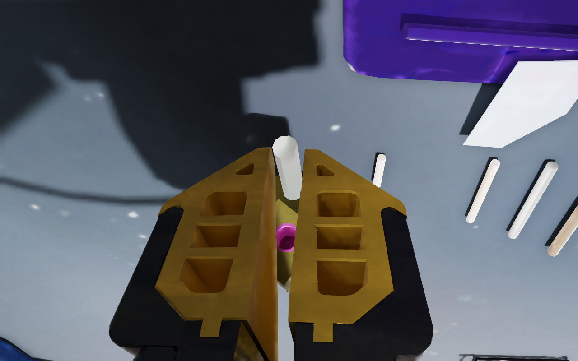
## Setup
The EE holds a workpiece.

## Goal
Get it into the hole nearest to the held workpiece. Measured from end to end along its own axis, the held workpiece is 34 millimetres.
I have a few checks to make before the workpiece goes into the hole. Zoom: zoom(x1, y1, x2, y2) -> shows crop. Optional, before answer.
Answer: zoom(240, 160, 370, 290)
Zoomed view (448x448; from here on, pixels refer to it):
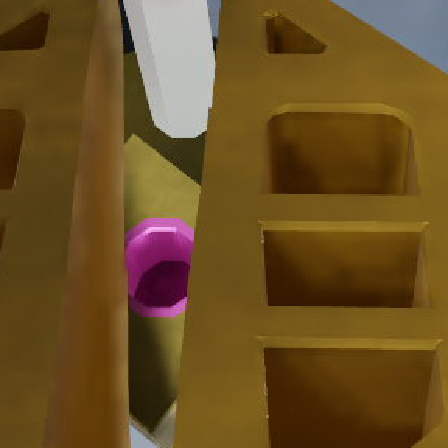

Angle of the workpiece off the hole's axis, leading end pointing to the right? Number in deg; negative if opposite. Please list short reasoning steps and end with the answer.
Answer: Leading end at (185, 106)
20 mm back along its center line: (168, 23)
If it were straight, that would be at (173, 42)
The difference has a component of 4.9 px to the left
At about 11.77 px/mm, that's 4.9 / 11.77 = 0.4 mm
Its tail end leans asin(0.4 / 20) = 1° that way, so its leading end points to the right
Final answer: 1

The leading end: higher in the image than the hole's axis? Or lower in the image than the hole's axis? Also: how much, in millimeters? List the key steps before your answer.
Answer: Leading end at (185, 106), hole at (160, 267)
Gap along the axis ≈ 27.1 mm
Pushed straight in, it lands at (196, 171)
Its miss has a component of 94.9 px toward the top of the picture
Scale that way ≈ 8.9 px/mm
Offset = 94.9 / 8.9 = 10.7 mm
Final answer: 10.7 mm higher

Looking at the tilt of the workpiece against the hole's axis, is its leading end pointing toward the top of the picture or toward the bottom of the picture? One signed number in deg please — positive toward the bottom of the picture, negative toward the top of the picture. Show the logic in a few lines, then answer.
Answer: Leading end at (185, 106)
20 mm back along its center line: (168, 23)
If it were straight, that would be at (173, 42)
The difference has a component of 19.2 px toward the top of the picture
At about 11.2 px/mm, that's 19.2 / 11.2 = 1.7 mm
Its tail end leans asin(1.7 / 20) = 5° that way, so its leading end points toward the bottom of the picture
Final answer: 5
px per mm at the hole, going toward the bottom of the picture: 9.0
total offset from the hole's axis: 11.4 mm
